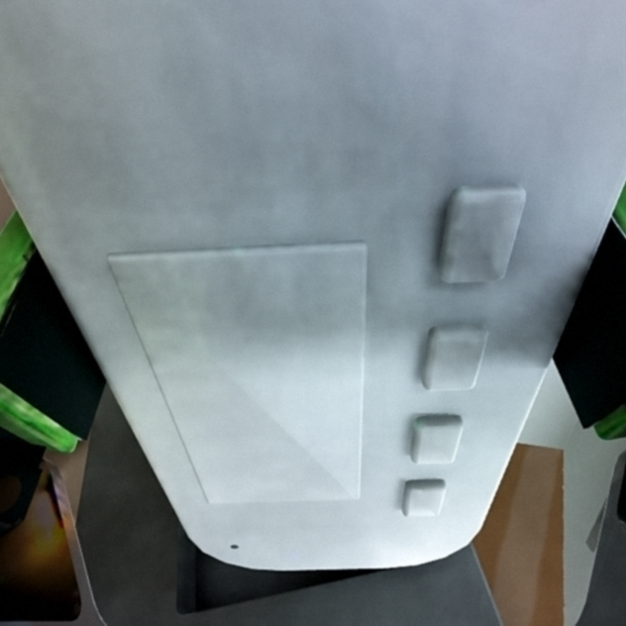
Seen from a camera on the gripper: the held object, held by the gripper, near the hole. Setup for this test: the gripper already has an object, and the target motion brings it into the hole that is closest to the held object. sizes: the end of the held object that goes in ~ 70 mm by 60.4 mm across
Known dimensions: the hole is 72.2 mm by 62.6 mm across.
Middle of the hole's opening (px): [284, 482]
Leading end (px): [330, 468]
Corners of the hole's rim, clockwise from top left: [180, 417], [363, 384], [415, 563], [176, 616]
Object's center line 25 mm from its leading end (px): [328, 419]
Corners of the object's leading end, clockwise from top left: [271, 398], [384, 394], [416, 569], [254, 573]
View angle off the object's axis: 31°
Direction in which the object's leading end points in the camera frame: [0.06, 0.79, 0.61]
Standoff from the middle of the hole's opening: 11.5 mm
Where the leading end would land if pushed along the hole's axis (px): [330, 479]
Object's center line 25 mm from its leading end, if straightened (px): [330, 438]
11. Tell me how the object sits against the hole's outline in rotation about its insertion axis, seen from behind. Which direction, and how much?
Clockwise, 10 degrees
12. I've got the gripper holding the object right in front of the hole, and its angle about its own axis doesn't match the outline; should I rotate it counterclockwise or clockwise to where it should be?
Rotate it 10° counterclockwise.
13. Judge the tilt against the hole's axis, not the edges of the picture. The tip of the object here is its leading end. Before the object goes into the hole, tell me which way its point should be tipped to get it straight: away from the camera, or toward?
Away
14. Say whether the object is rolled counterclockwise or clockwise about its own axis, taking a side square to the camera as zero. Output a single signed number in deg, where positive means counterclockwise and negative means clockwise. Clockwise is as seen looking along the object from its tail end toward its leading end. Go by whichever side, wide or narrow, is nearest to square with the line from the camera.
0
